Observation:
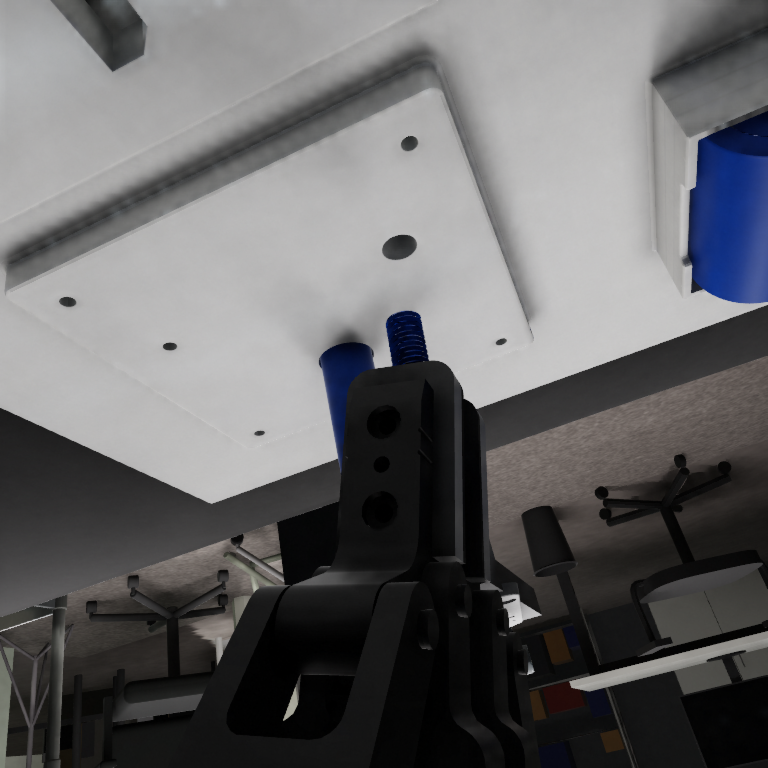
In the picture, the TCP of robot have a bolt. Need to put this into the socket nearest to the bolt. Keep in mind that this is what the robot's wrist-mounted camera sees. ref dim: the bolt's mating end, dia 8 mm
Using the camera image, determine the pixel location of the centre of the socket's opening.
[399, 247]
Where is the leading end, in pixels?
[402, 319]
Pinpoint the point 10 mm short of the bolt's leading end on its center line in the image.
[409, 357]
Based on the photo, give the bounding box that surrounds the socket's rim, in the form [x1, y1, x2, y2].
[382, 235, 416, 259]
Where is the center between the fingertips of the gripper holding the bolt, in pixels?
[419, 425]
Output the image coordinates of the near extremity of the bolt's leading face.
[399, 309]
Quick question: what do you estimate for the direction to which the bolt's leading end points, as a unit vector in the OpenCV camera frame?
[-0.13, -0.87, 0.48]
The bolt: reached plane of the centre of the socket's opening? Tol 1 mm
No
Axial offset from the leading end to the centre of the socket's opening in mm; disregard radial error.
27 mm
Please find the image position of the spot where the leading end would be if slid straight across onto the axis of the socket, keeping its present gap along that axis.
[423, 332]
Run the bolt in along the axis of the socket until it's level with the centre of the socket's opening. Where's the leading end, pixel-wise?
[380, 233]
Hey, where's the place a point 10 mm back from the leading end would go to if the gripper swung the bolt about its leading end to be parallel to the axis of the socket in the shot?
[412, 356]
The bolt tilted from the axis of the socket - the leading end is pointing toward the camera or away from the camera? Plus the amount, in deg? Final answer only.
Toward, 1°
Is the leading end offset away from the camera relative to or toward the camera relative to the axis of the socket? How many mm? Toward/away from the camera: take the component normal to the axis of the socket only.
Toward, 7 mm
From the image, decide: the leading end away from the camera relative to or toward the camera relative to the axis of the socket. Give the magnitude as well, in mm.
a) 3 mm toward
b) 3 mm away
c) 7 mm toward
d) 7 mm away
c
